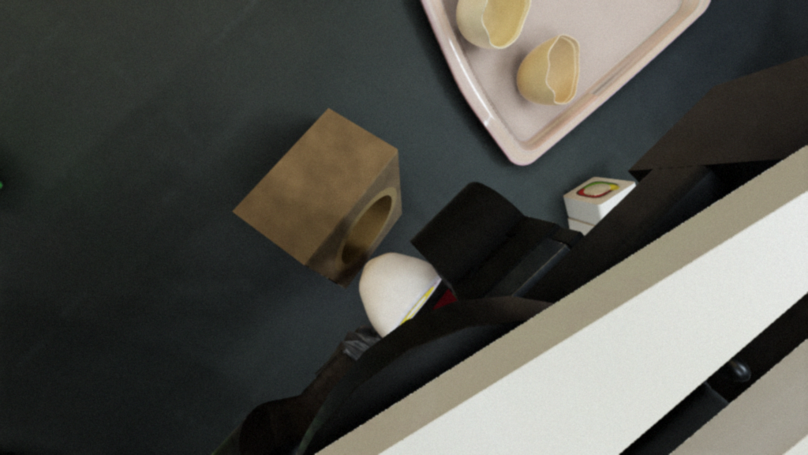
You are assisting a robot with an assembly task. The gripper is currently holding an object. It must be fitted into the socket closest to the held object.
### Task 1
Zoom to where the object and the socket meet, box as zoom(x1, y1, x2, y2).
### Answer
zoom(280, 120, 490, 330)
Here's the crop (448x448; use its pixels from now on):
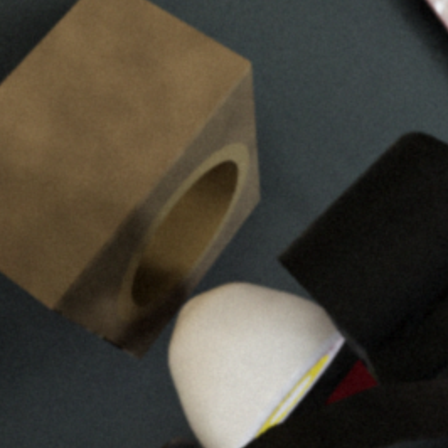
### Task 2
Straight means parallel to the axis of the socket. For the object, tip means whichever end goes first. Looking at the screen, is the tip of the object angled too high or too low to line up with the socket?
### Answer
Too high
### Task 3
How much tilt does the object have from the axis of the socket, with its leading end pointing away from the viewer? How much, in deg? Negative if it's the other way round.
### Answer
+5
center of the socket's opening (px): (188,234)
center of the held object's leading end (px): (186,305)
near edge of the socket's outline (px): (167,214)
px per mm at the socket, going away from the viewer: 1.3
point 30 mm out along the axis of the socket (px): (295,307)
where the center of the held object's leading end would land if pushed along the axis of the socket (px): (153,282)
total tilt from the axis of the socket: 8°
